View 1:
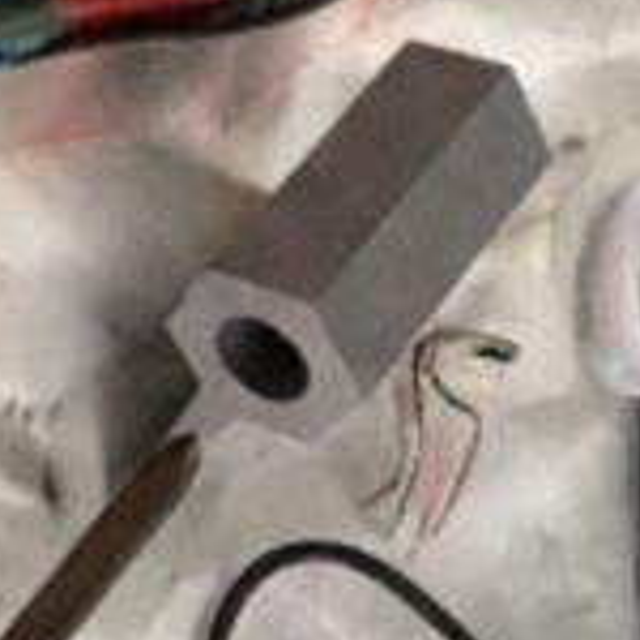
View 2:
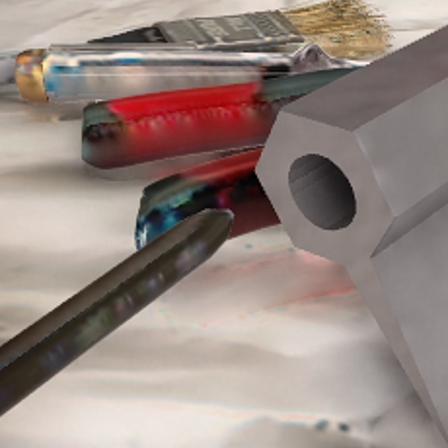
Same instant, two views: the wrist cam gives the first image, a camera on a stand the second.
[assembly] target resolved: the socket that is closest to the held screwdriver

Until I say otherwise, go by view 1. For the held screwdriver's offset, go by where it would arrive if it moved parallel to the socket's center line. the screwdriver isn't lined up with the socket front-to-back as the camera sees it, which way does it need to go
back, away from the camera
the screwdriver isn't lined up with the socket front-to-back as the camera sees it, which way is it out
forward, toward the camera
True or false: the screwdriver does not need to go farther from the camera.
False
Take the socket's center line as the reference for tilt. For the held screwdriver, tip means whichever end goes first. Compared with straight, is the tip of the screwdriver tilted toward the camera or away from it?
The tip is tilted 4° toward the camera.
